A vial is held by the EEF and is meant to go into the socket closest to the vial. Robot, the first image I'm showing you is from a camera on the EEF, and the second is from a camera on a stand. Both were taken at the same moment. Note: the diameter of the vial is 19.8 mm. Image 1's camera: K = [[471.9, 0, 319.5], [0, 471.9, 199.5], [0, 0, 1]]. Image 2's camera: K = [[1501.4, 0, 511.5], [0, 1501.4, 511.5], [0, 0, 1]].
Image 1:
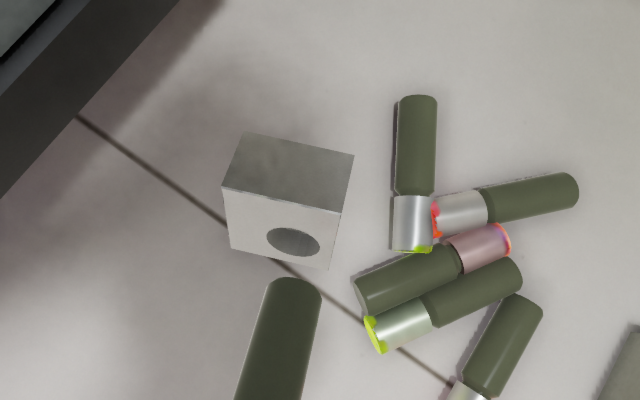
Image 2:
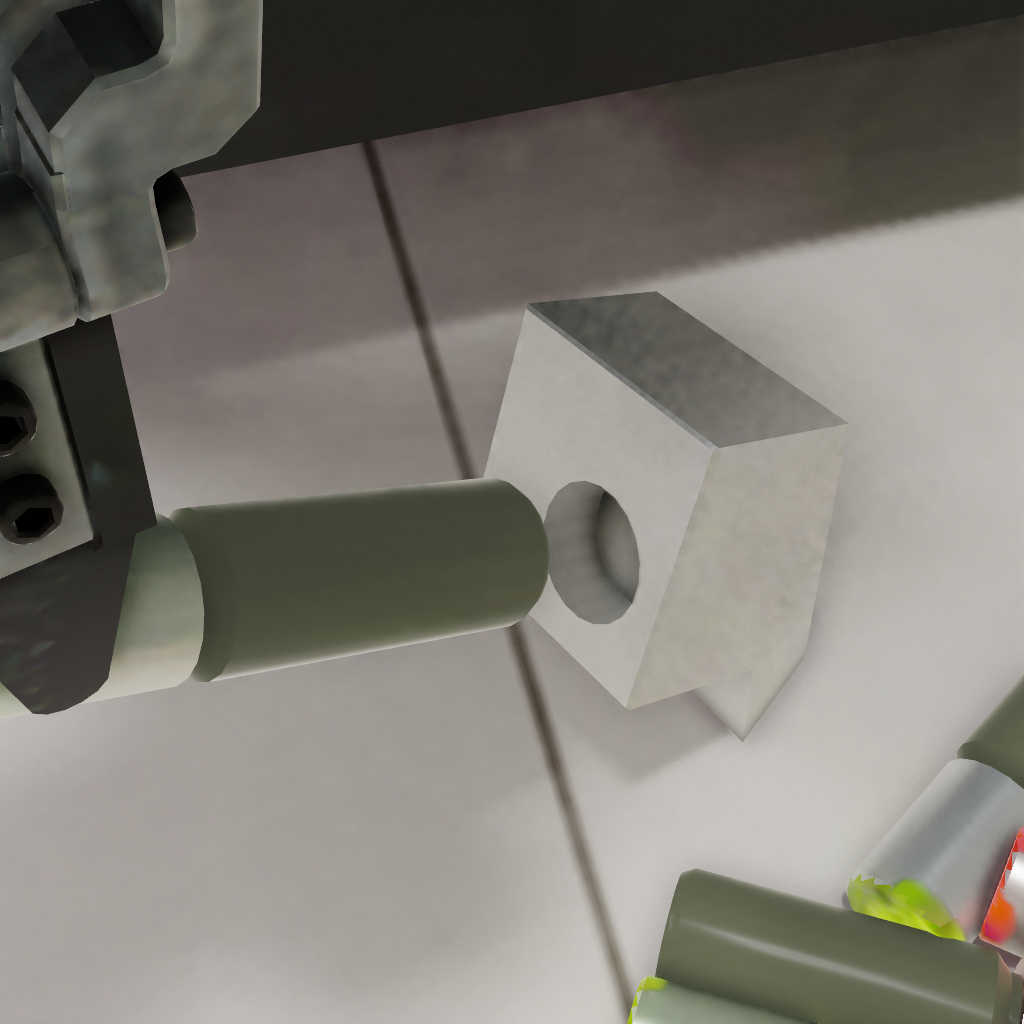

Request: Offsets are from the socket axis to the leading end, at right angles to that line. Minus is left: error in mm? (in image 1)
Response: 5.5 mm
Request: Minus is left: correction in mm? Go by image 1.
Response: -5.5 mm
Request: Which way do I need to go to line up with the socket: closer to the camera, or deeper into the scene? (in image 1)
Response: Deeper into the scene.
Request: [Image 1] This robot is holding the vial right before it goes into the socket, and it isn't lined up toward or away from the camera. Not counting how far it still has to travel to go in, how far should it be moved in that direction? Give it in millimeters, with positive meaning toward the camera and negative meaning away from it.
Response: -10.0 mm
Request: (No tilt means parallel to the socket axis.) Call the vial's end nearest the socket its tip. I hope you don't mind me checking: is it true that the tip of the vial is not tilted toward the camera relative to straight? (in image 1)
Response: Yes
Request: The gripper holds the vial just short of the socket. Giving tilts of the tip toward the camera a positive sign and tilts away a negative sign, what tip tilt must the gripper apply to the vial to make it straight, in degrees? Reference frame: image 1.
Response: +5°
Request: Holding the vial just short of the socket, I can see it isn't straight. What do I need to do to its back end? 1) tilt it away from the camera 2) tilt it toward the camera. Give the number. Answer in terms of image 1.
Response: 1
